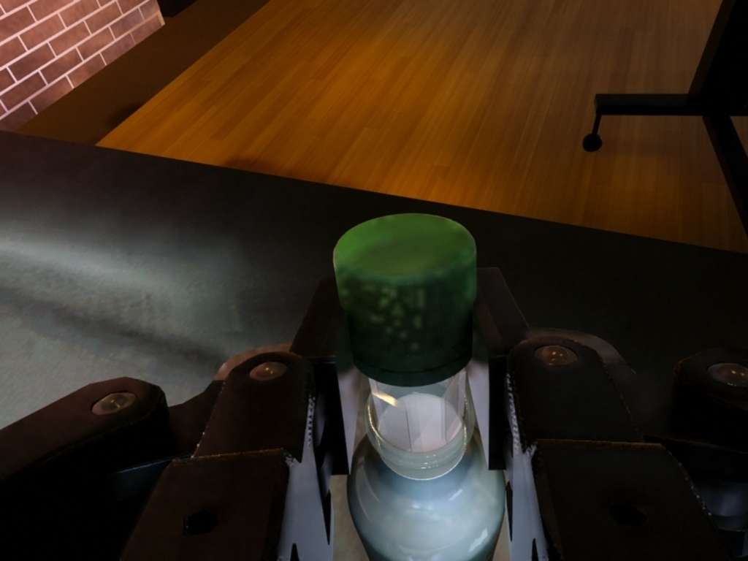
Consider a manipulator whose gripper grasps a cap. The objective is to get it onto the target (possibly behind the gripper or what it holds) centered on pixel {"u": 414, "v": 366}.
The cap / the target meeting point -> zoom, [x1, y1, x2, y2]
[270, 200, 530, 460]
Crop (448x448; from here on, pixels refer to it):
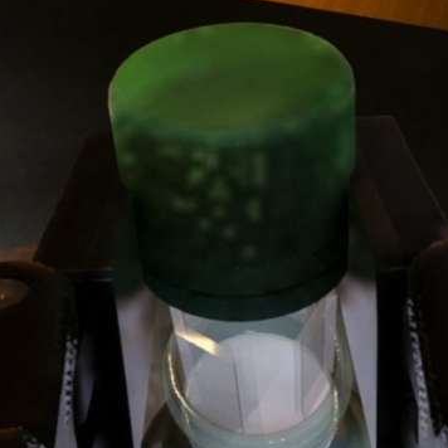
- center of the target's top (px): [247, 285]
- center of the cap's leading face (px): [243, 246]
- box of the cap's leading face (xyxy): [135, 184, 353, 323]
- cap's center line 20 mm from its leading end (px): [231, 95]
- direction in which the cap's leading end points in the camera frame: [0.10, 0.84, 0.53]
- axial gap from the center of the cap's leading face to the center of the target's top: 5.6 mm
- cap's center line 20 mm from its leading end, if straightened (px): [233, 131]
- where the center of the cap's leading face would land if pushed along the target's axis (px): [245, 273]

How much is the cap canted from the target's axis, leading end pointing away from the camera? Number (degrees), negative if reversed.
-17

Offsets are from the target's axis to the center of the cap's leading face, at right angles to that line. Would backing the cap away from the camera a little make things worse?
Yes

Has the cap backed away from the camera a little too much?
Yes
